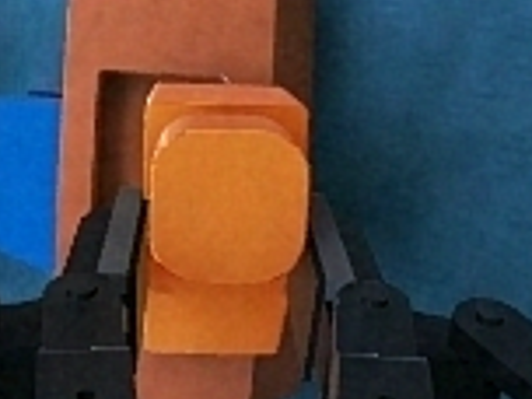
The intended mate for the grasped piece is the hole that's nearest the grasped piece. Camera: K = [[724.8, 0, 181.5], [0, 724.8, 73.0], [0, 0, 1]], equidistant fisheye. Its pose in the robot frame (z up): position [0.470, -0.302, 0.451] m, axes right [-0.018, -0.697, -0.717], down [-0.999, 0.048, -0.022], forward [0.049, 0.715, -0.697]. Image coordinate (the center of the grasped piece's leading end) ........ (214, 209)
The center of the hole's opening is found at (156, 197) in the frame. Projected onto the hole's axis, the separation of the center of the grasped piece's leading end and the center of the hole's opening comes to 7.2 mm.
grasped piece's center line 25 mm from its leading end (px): (218, 239)
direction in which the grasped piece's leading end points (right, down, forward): [0.01, -0.08, 1.00]
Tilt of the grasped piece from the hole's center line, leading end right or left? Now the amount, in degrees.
1° left
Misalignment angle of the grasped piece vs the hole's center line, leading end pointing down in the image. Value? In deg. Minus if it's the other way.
-8
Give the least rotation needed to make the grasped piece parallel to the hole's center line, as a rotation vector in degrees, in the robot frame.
[-1, 5, 5]
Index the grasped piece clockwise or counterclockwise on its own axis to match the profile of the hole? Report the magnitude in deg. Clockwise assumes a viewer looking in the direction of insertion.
1° clockwise
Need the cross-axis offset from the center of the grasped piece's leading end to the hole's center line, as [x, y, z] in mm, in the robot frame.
[2.3, 10.8, 10.7]
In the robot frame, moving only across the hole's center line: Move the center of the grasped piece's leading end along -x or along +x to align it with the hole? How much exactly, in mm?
2.3 mm +x
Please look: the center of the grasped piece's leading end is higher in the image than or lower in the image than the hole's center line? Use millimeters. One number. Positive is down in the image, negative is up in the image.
2.0
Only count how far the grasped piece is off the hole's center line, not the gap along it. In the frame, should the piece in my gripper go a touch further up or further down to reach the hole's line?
up
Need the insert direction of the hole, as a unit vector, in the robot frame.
[0.00, 0.70, -0.71]
